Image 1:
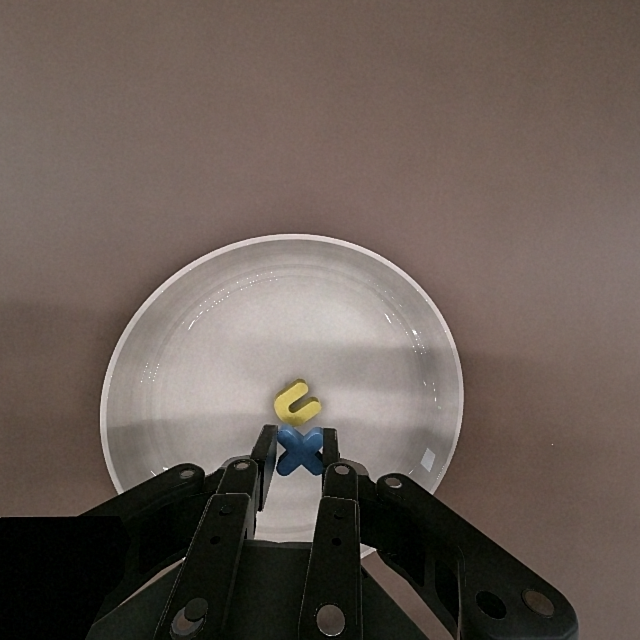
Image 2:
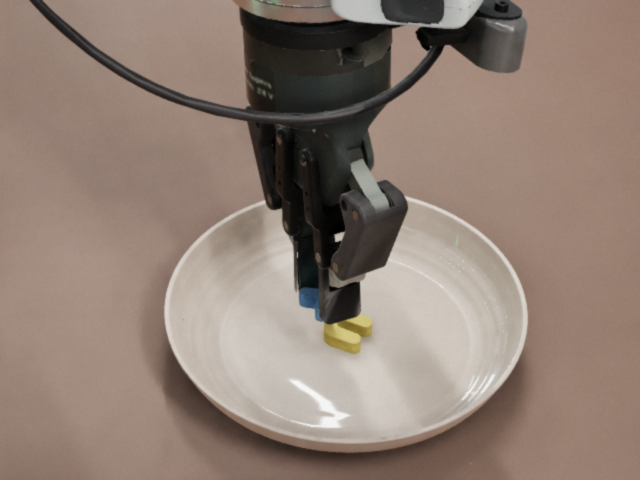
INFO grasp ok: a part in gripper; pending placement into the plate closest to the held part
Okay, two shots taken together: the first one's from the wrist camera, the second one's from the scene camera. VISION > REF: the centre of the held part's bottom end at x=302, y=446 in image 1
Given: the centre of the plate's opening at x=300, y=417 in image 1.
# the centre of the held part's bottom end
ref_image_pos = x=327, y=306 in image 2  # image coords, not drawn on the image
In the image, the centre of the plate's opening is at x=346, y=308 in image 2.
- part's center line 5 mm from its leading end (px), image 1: x=301, y=451
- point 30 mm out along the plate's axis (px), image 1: x=306, y=446
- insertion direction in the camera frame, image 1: [-0.16, -0.11, 0.98]
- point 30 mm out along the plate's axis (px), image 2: x=347, y=268
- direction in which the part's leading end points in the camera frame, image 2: [0.05, 0.84, 0.54]
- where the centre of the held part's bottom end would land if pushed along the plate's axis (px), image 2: x=326, y=316
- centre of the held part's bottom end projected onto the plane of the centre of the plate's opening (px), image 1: x=300, y=438
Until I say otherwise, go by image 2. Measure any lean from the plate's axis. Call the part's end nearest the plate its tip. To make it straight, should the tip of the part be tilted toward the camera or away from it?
The tip should be tilted 9.5° away from the camera.
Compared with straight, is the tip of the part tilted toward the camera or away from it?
The tip is tilted 9.5° toward the camera.
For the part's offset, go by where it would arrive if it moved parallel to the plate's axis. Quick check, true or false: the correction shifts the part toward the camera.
False
